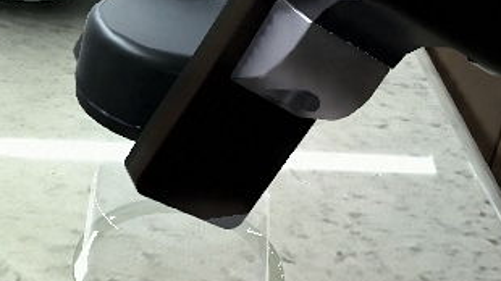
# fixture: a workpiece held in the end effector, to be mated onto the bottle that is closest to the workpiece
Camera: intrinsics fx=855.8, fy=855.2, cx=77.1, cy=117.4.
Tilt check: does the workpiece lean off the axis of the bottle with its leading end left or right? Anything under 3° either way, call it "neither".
Left

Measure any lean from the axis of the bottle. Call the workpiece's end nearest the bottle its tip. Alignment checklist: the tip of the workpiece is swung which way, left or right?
left

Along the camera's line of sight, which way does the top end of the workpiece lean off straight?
Away from the camera

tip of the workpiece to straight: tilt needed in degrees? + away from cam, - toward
+8°

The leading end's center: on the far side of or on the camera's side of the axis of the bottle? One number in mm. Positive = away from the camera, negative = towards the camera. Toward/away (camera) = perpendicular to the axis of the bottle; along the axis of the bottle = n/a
+18.5

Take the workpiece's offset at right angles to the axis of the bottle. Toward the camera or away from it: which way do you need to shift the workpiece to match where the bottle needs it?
Toward

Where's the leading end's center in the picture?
x=178, y=102

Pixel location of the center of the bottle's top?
x=179, y=186

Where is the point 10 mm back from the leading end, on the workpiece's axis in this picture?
x=188, y=54

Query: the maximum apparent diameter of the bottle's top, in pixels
180

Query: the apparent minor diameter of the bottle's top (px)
112

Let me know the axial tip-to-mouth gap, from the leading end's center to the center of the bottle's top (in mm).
5.2

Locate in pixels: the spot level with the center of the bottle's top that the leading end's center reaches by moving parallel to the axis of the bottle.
x=177, y=125
